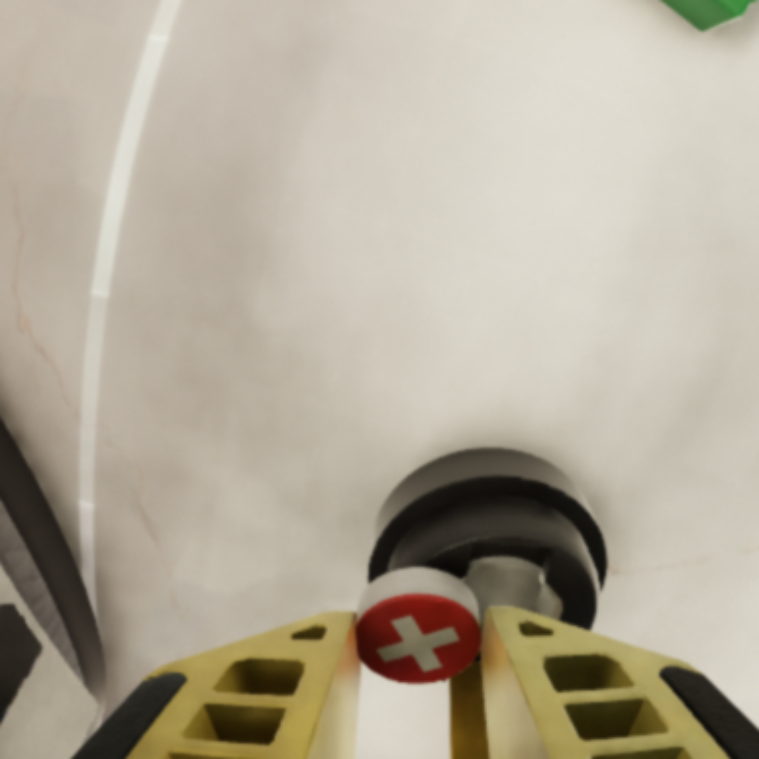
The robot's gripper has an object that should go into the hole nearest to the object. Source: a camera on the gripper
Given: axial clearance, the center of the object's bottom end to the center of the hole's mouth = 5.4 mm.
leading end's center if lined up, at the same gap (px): (500, 633)
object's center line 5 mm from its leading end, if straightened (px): (417, 632)
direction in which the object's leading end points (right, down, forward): [-0.03, -0.54, 0.84]
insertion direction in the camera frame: [-0.02, -0.51, 0.86]
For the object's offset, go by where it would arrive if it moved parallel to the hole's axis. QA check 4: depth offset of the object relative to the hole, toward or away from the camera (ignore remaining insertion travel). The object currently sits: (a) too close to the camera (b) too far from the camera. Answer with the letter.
a
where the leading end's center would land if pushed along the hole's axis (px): (416, 593)
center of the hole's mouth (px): (497, 614)
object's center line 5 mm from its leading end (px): (417, 632)
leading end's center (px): (417, 612)
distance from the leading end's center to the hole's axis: 16.6 mm
